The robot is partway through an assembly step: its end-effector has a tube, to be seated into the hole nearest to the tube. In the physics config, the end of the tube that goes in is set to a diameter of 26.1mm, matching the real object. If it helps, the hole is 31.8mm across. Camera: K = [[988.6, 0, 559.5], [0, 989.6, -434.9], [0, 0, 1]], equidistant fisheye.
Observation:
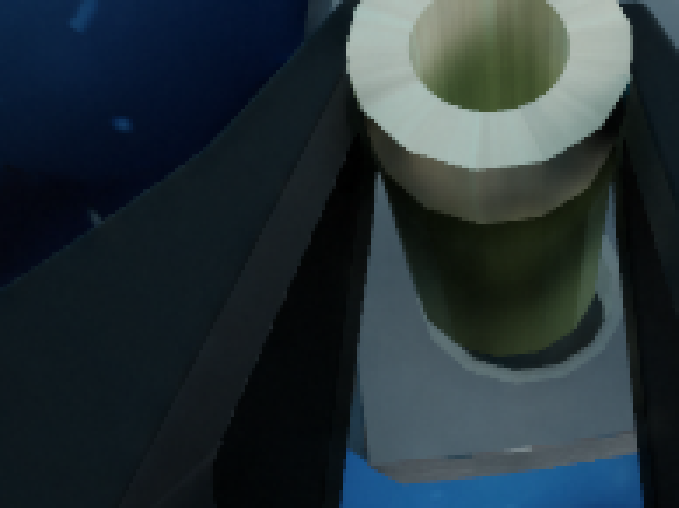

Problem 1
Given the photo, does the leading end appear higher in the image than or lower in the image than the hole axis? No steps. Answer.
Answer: lower
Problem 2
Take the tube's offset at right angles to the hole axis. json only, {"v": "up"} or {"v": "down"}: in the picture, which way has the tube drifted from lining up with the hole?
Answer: {"v": "down"}
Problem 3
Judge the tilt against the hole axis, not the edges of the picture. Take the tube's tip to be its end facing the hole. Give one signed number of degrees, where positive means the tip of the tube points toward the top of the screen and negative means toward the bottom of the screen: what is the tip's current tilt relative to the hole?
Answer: -4
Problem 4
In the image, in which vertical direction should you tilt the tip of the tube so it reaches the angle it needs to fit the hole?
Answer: Up
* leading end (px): (505, 275)
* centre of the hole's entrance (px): (521, 288)
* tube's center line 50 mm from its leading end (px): (492, 115)
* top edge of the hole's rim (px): (523, 209)
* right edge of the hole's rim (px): (613, 288)
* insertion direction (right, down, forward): [-0.01, 0.84, 0.54]
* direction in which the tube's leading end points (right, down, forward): [-0.02, 0.88, 0.48]
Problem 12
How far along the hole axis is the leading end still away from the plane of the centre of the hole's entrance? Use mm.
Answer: Unclear from this far: roughly 28 to 48 mm. A closer look would settle it.
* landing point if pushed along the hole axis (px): (511, 325)
